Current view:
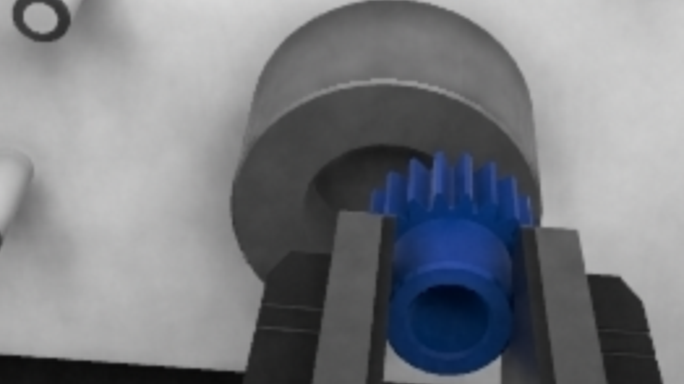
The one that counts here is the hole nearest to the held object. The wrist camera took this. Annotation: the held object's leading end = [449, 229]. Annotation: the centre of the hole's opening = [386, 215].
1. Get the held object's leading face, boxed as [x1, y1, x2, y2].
[363, 152, 534, 302]
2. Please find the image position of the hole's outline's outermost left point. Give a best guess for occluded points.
[301, 213]
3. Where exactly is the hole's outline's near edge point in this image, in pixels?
[388, 144]
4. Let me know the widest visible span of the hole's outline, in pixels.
170 px
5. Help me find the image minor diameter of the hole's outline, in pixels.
138 px
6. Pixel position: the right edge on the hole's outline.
[471, 218]
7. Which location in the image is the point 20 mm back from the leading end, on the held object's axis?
[449, 317]
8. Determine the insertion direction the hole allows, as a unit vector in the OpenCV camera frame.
[0.00, -0.46, 0.89]
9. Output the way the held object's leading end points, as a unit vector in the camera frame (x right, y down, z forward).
[-0.01, -0.36, 0.93]
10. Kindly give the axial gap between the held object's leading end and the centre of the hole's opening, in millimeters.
13.1 mm
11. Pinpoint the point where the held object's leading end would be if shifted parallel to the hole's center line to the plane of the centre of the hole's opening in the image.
[449, 172]
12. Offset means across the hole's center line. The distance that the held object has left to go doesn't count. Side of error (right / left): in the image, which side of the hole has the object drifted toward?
Right
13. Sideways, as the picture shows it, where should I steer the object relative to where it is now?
Further left
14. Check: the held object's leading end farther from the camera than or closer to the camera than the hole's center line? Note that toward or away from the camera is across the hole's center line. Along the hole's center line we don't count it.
closer
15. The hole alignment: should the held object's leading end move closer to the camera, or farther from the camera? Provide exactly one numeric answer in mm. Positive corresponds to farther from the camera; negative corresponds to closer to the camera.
+7.7
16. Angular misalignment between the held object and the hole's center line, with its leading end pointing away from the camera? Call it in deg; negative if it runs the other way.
+6
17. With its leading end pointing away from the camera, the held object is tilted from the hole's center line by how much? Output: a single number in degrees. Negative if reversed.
+6
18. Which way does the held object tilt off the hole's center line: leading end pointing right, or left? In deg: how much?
0°
